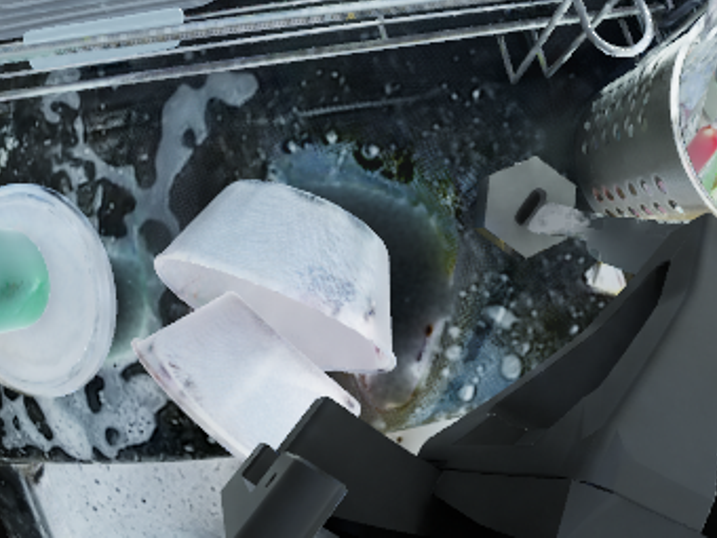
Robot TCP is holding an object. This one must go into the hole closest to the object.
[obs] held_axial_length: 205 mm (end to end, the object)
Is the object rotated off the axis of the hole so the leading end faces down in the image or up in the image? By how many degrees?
up, 4.3°

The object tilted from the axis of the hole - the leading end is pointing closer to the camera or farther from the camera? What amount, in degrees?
farther, 5.8°

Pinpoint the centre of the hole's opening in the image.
(531, 206)

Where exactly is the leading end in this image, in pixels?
(536, 216)

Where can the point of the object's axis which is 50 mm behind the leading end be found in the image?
(557, 221)

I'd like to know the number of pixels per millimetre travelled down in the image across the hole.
1.8

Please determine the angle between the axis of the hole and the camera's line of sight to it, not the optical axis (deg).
15.8°

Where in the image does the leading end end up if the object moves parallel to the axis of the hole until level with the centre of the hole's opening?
(535, 216)

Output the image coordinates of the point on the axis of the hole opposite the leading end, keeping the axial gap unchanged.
(532, 206)
